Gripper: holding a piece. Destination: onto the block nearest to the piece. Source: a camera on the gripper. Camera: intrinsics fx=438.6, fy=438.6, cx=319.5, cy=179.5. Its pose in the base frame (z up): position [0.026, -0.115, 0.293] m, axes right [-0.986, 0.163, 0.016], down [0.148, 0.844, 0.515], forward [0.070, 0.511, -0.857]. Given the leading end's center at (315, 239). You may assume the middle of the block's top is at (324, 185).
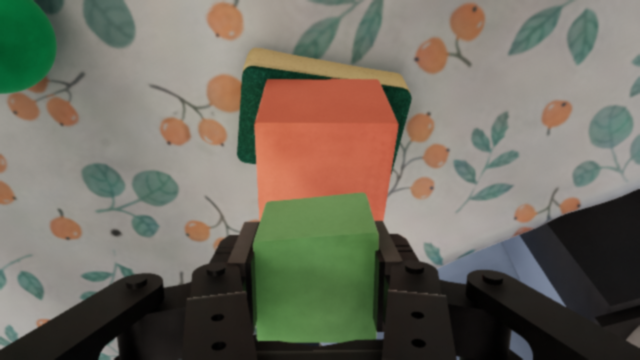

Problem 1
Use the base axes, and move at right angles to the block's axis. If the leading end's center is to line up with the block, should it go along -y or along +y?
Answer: +y
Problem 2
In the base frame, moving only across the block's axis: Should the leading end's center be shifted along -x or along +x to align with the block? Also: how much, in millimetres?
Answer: 2 mm -x
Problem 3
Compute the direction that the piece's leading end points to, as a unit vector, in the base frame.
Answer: [0.06, 0.27, -0.96]
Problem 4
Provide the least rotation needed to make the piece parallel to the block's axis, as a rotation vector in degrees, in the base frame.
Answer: [-16, 3, 0]
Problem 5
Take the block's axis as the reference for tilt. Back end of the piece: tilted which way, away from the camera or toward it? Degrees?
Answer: Toward the camera, 16°
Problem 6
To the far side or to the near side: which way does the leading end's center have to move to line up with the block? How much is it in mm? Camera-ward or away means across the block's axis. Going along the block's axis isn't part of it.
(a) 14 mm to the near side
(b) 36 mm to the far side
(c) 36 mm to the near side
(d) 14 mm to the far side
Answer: d
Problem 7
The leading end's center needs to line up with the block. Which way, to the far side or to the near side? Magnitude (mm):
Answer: 14 mm to the far side
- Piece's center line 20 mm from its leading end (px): (316, 262)
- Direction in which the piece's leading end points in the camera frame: [-0.03, -0.26, 0.97]
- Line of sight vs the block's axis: 32 degrees
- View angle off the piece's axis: 23 degrees
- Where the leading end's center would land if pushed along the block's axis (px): (314, 162)
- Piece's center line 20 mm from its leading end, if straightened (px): (316, 276)
